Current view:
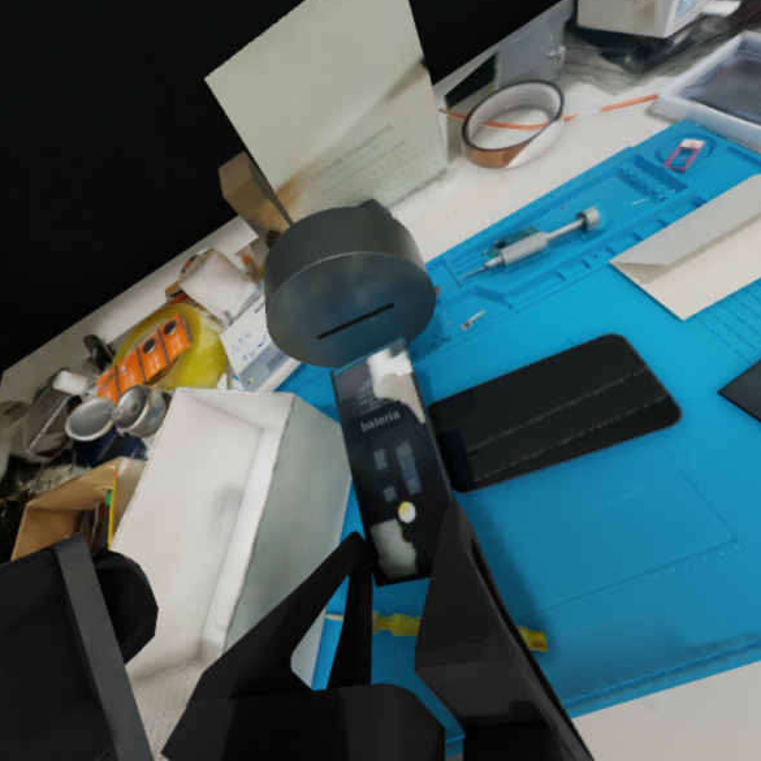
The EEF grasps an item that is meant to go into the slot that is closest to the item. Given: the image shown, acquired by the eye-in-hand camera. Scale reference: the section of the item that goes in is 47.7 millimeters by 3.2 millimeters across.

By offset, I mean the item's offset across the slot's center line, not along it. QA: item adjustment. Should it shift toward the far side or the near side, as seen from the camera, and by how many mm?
Near side, 5 mm
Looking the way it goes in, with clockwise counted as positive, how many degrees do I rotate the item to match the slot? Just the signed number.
+9
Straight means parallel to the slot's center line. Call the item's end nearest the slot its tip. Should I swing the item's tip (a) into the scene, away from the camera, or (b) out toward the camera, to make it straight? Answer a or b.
a
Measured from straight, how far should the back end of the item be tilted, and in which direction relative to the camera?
8°, toward the camera
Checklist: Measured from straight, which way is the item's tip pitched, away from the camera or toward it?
The tip is pitched 8° toward the camera.
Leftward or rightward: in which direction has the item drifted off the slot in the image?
Rightward
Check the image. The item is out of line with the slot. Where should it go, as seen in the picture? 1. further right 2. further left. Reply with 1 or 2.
2
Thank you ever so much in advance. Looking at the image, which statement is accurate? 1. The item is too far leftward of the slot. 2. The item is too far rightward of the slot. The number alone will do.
2
